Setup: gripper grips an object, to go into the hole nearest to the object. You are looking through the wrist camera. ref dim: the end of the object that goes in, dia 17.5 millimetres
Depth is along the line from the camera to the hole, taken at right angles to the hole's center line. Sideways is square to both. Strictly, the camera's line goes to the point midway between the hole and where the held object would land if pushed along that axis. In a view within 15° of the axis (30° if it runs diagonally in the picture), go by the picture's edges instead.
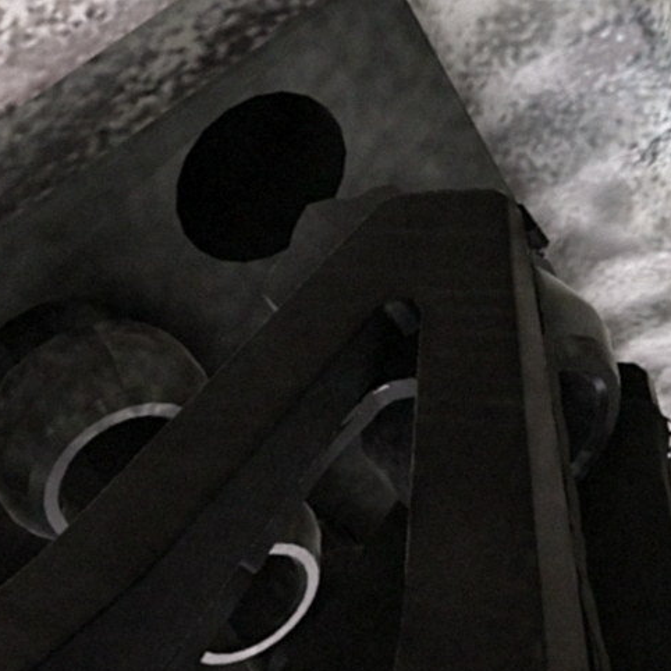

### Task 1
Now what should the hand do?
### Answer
Move the object 1.7 mm toward the camera. Then guide it straight in.
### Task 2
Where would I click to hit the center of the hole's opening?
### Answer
(262, 179)
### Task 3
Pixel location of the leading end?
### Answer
(343, 264)
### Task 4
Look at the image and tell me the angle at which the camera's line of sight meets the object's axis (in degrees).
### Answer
46.0
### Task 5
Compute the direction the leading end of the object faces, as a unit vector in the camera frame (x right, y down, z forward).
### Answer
[-0.54, -0.50, 0.67]
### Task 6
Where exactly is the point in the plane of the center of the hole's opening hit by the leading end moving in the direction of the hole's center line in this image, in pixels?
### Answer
(268, 191)
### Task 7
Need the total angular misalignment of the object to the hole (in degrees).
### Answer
1.5
